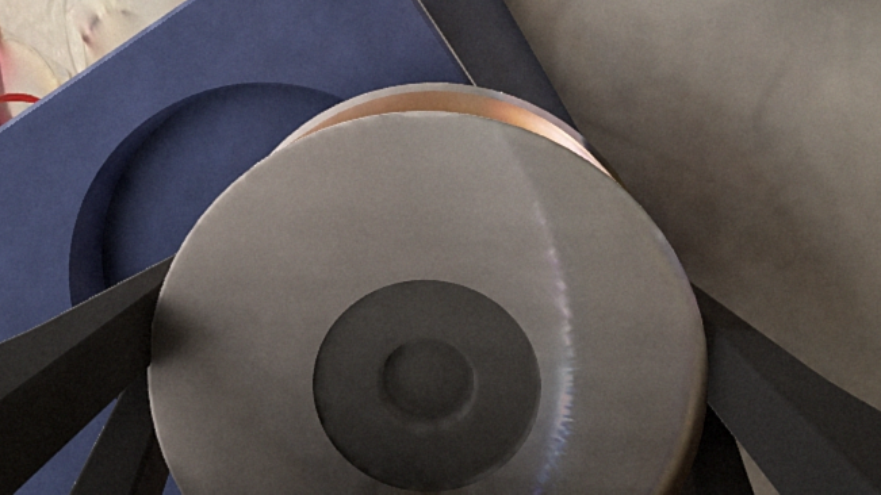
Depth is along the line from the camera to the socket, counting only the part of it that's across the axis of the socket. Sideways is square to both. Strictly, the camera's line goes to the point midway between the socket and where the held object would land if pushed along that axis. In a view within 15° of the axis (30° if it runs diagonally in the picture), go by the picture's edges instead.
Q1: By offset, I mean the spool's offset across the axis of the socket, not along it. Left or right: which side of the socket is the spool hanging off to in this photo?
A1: right
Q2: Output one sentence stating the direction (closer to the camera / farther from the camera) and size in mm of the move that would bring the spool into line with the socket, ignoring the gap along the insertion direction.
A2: Move it 15.4 mm farther from the camera.
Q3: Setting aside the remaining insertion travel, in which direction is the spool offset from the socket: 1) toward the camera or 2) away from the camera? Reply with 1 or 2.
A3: 1
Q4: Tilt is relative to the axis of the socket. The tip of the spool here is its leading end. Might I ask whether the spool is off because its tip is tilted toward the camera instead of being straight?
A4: Yes
